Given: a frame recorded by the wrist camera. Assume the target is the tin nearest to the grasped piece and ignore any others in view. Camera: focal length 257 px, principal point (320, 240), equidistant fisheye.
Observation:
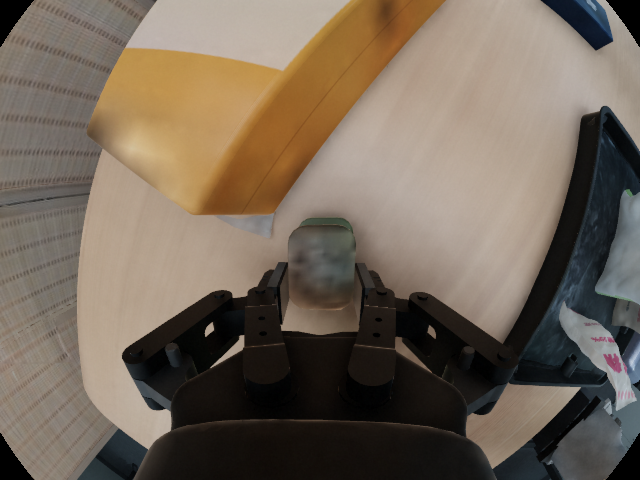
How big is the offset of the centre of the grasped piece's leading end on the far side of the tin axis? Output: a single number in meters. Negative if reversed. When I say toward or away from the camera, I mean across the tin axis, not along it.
0.0001
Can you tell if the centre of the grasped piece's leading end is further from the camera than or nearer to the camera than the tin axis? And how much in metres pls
further, 0.0001 m
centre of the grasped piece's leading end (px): (321, 268)
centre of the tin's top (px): (324, 255)
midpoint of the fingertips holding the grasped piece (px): (321, 280)
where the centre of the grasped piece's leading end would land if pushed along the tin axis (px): (324, 255)
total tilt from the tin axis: 4°
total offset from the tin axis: 0.0003 m
